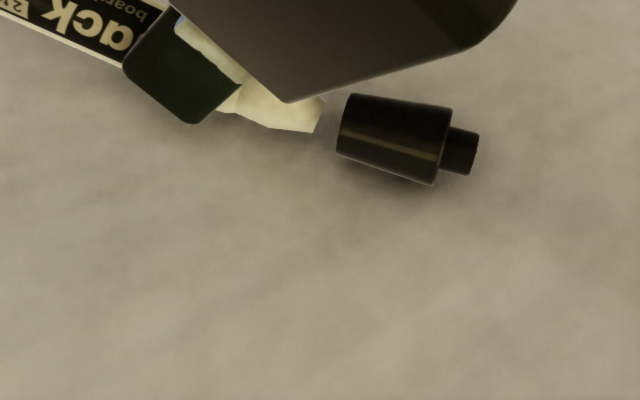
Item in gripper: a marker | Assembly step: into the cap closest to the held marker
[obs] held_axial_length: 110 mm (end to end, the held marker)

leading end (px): (319, 117)
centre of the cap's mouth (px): (346, 123)
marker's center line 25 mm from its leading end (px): (222, 73)
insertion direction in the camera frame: [0.96, 0.25, -0.13]
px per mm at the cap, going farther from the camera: 0.5
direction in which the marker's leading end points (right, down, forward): [0.91, 0.41, 0.05]
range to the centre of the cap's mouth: 16.8 cm
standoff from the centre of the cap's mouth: 6.8 mm
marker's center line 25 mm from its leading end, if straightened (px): (219, 92)
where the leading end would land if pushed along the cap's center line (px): (347, 124)

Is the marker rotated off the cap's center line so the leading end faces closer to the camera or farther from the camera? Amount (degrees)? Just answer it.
9 degrees farther

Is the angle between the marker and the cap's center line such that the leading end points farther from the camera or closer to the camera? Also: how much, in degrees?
9 degrees farther

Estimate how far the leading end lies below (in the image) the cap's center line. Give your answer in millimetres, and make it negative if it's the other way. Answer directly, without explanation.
0.0

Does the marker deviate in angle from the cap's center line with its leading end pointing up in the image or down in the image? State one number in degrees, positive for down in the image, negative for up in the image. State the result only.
11

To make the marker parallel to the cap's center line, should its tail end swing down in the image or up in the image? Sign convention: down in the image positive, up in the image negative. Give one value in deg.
11
